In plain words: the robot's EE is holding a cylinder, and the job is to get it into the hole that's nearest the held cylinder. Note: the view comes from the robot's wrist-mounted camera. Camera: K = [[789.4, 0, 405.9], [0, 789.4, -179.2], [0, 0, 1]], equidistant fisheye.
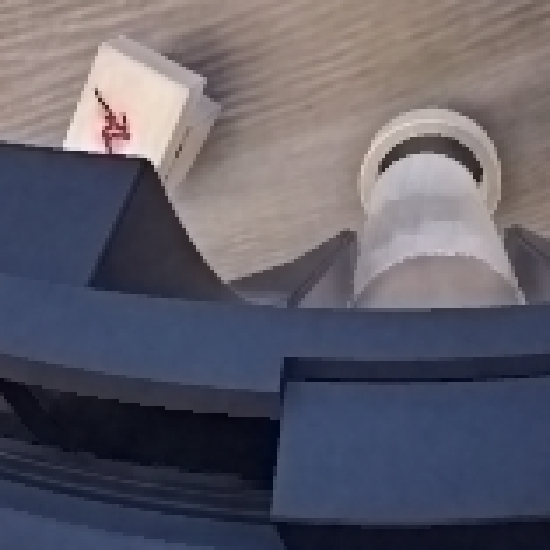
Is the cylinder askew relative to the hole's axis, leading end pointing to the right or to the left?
left
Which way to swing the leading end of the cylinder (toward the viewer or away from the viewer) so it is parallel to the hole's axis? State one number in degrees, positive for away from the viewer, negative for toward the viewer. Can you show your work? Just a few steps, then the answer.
Leading end at x=426, y=205
50 mm back along its center line: x=430, y=261
If it were straight, that would be at x=417, y=286
The difference has a component of 24.7 px toward the viewer
At about 4.1 px/mm, that's 24.7 / 4.1 = 6.0 mm
Its tail end leans asin(6.0 / 50) = 7° that way, so its leading end points away from the viewer
So: -7
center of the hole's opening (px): x=429, y=186
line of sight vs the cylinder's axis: 14°
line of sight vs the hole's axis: 19°
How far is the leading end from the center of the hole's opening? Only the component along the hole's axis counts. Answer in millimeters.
Can't tell exactly from this far: about 9 to 34 mm. A closer look would help.
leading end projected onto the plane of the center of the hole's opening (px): x=428, y=181
